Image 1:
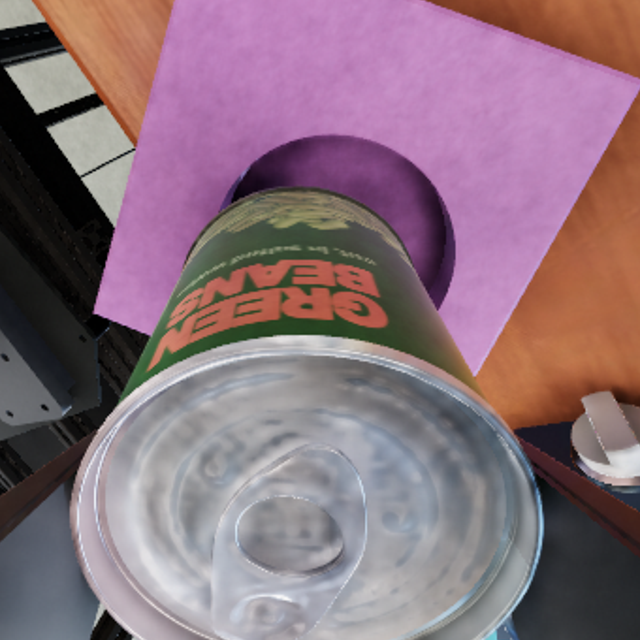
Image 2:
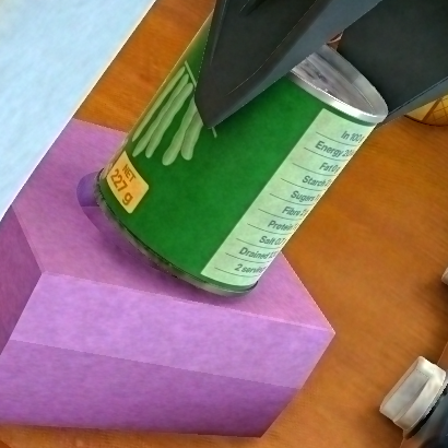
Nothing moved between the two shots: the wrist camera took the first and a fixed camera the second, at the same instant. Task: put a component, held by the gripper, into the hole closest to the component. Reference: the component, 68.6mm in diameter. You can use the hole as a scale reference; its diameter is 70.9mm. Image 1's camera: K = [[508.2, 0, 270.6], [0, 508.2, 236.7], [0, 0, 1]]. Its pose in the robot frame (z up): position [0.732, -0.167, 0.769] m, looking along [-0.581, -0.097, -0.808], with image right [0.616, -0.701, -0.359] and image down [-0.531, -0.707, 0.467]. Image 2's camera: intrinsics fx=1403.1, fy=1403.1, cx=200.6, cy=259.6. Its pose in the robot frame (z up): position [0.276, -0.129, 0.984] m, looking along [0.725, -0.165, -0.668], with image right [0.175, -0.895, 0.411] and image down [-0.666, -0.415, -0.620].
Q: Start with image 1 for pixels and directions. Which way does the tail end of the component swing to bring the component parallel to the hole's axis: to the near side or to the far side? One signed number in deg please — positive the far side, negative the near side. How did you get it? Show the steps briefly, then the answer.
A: If it were straight, the component would be seen about 24° from end-on
It's seen about 27° from end-on
Its tail end leans 27 - 24 = 3° to the far side, so its leading end points to the near side
=> -3
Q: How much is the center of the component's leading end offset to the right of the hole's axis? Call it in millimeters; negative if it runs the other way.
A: -6.8
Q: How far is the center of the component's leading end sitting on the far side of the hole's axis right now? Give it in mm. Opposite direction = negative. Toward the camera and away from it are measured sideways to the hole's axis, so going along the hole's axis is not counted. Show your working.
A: Image 1: leading end at (297, 299), hole at (329, 256)
Image 2: leading end at (174, 232), hole at (165, 226)
Let g be the gap along the axis, d the offset away from image 1's camera, and s the offset to the right in image 1
s ≈ -6.8 mm
In image 1 it looks 13.6 mm out along the axis: 0.32 g + 0.94 d + 0.07 s = 13.6
In image 2 it looks -0.4 mm out along the axis: 0.91 g - 0.3 d + 0.28 s = -0.4
Solving: g = 5.9 mm, d = 13.0 mm
=> 13.0
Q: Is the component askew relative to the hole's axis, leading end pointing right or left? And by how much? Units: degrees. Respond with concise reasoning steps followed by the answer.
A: Leading end at (297, 299)
50 mm back along its center line: (299, 413)
If it were straight, that would be at (270, 398)
The difference has a component of 31.6 px right
At about 5.02 px/mm, that's 31.6 / 5.02 = 6.3 mm
Its tail end leans asin(6.3 / 50) = 7° that way, so its leading end points left
=> left, 7 degrees
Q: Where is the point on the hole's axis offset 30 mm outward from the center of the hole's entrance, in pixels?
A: (324, 296)
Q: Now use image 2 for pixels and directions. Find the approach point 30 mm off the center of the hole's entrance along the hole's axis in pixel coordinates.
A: (202, 158)
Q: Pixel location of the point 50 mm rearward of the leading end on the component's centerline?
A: (255, 121)
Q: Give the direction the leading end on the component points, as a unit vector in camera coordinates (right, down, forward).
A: [-0.56, 0.75, 0.36]
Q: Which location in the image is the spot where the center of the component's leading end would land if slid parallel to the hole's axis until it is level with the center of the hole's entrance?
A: (167, 245)
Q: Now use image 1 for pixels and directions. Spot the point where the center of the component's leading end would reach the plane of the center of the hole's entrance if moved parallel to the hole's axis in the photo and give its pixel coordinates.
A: (299, 291)
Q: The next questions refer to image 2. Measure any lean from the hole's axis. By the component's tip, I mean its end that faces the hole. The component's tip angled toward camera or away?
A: toward
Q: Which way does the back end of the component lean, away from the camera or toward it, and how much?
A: Away from the camera, 3 degrees.
